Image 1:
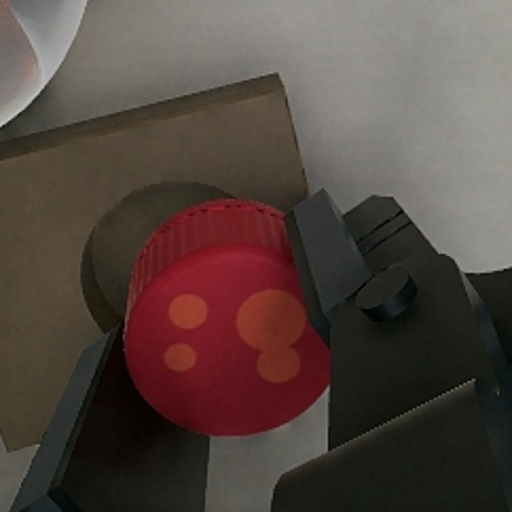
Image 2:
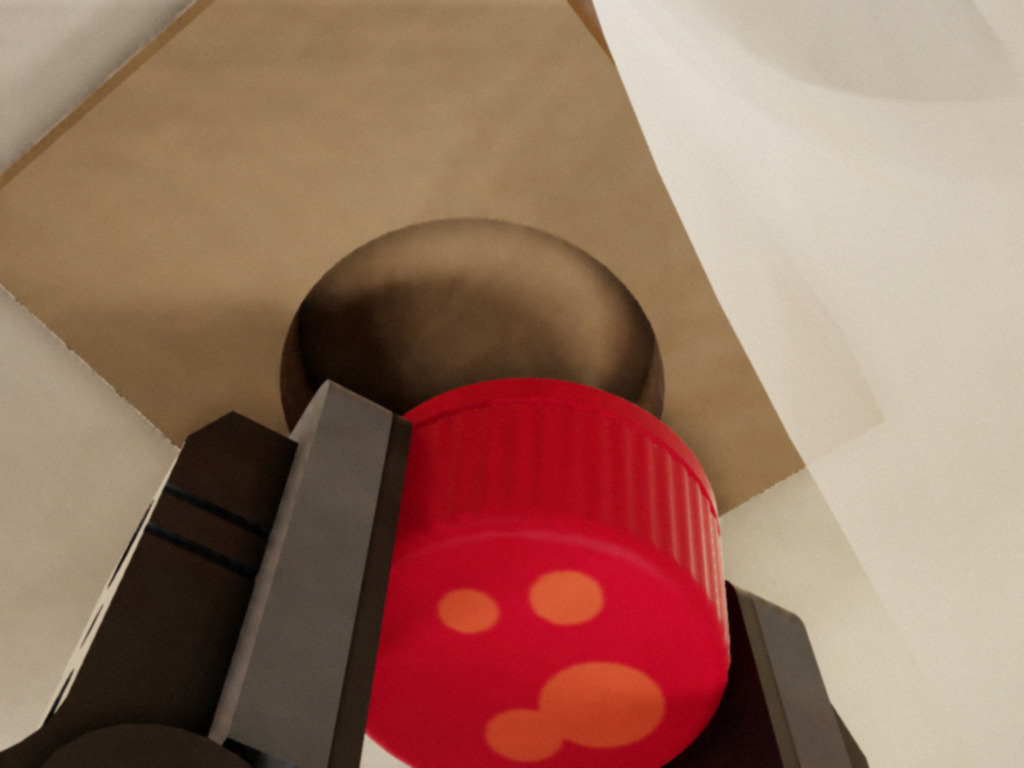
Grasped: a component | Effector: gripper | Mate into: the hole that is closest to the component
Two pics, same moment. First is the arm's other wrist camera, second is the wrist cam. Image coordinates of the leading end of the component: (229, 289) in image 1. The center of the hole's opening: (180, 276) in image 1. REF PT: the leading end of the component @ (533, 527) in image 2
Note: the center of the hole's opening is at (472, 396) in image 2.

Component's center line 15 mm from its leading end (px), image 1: (234, 347)
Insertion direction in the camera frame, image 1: [-0.03, -0.21, 0.98]
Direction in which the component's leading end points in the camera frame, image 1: [-0.07, -0.29, 0.96]
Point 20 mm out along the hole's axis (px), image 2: (461, 542)
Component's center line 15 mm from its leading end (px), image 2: (521, 668)
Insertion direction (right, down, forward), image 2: [0.01, -0.50, 0.86]
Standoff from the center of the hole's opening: 9.6 mm
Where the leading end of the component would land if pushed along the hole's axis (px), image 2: (532, 461)
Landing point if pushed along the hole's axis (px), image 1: (229, 264)

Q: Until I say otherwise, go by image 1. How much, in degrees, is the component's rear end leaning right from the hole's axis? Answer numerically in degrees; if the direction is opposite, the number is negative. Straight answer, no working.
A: 2.8

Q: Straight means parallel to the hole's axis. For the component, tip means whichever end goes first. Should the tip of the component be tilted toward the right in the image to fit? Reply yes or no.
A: yes

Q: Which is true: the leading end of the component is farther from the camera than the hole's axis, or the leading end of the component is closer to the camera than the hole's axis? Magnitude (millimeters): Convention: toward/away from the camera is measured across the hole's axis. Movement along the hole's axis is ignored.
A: Closer, 2.8 mm

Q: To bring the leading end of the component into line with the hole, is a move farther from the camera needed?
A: Yes

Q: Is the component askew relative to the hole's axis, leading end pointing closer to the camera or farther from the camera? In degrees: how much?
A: Closer, 4.4°

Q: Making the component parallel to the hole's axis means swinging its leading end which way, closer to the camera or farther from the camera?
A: Farther

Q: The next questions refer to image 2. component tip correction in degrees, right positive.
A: -3.1

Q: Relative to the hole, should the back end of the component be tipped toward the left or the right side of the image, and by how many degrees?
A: Toward the right side, 3.1 degrees
